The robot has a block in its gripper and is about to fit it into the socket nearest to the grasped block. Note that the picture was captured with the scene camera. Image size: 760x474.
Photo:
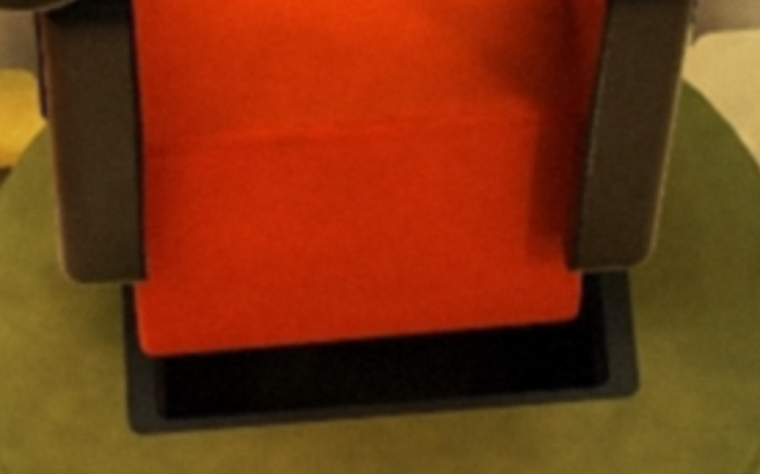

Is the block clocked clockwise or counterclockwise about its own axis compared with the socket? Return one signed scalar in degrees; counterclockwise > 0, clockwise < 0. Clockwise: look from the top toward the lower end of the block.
1.5
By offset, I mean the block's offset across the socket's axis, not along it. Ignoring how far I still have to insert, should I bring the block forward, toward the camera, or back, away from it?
I should bring it forward.
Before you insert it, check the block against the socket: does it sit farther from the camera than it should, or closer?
Farther
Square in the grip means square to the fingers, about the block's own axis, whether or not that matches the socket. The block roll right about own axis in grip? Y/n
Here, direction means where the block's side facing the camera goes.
yes
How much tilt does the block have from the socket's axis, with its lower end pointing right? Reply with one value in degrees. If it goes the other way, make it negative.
-1.5
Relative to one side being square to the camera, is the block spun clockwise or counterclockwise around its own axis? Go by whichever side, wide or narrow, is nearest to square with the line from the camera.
counterclockwise
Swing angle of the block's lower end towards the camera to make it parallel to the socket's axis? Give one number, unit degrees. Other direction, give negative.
1.0
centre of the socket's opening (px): (375, 300)
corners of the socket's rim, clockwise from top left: (146, 219), (589, 183), (615, 385), (156, 421)
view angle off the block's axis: 33.9°
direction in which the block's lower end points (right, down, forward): [0.09, 0.51, 0.85]
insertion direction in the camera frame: [0.12, 0.53, 0.84]
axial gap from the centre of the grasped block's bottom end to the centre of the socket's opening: 5.0 mm
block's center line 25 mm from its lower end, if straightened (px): (341, 70)
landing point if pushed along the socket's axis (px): (354, 283)
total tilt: 1.8°
